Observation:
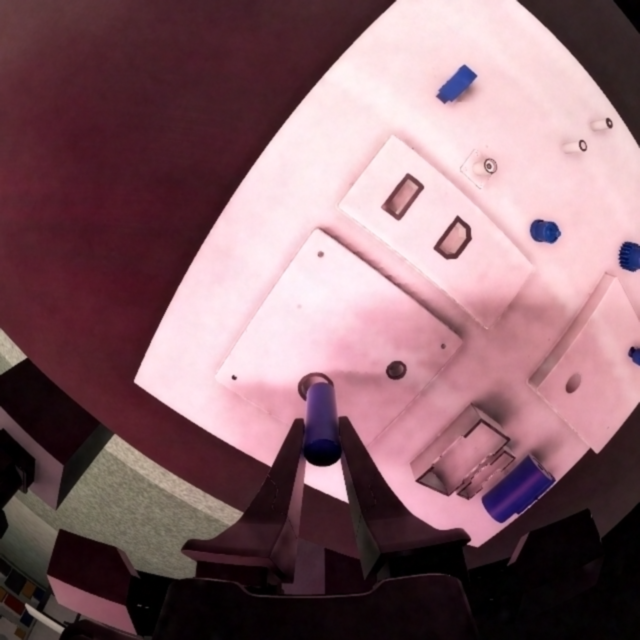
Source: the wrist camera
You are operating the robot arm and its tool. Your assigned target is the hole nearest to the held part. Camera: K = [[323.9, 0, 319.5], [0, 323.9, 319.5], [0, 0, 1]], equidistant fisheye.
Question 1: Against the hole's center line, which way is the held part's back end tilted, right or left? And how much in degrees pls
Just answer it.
0°

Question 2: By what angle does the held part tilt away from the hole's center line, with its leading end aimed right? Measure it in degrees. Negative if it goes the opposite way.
0

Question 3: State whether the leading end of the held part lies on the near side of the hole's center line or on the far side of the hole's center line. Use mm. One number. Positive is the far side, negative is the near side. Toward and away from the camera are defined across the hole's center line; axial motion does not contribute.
-6.3

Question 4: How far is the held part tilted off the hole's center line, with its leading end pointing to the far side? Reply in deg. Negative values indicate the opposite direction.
1
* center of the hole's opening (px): [315, 388]
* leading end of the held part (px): [321, 394]
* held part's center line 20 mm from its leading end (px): [321, 414]
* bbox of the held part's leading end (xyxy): [306, 381, 336, 406]
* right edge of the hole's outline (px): [330, 388]
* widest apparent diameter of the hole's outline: 28 px
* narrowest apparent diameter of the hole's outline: 24 px
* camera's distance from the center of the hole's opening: 19.7 cm
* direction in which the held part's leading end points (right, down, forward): [0.00, -0.30, 0.95]
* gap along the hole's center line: 16.8 mm
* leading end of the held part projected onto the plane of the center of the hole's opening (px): [321, 379]
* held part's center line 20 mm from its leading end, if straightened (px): [321, 415]
